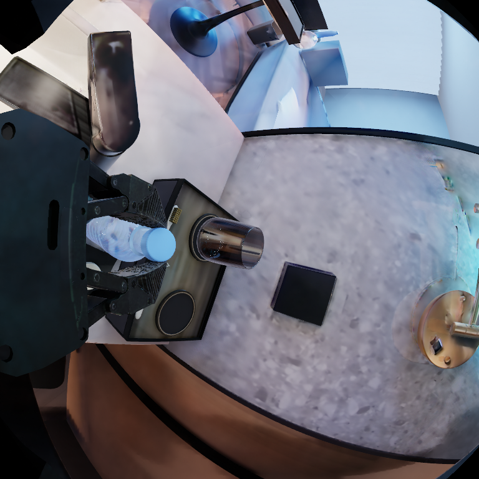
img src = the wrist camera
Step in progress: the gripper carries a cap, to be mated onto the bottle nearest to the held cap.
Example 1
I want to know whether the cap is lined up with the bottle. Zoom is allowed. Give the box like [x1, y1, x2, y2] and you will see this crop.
[110, 210, 210, 310]
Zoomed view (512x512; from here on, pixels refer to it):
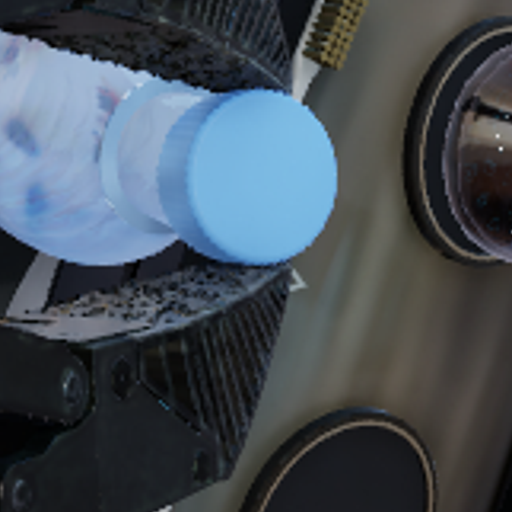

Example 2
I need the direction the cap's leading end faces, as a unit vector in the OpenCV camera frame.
[-0.74, 0.02, 0.67]

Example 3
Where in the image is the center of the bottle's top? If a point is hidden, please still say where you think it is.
(197, 165)

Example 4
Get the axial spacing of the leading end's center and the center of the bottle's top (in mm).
12.9

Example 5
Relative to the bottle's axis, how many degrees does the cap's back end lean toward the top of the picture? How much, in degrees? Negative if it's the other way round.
8.4

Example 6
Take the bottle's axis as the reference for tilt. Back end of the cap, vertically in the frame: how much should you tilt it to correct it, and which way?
8.4°, down

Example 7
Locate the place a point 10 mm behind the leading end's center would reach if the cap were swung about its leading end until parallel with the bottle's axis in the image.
(262, 188)

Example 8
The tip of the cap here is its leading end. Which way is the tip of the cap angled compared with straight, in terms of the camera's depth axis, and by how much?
Away from the camera, 11.1°

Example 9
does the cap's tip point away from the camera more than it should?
yes

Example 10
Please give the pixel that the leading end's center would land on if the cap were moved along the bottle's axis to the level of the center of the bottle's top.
(195, 164)

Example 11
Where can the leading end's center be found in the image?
(231, 177)

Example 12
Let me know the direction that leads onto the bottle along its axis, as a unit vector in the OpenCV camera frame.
[-0.81, -0.17, 0.56]

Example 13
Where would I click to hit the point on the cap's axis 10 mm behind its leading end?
(256, 177)

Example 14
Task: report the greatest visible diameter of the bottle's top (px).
133

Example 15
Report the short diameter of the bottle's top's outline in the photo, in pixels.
107

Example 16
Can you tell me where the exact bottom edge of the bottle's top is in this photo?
(176, 229)
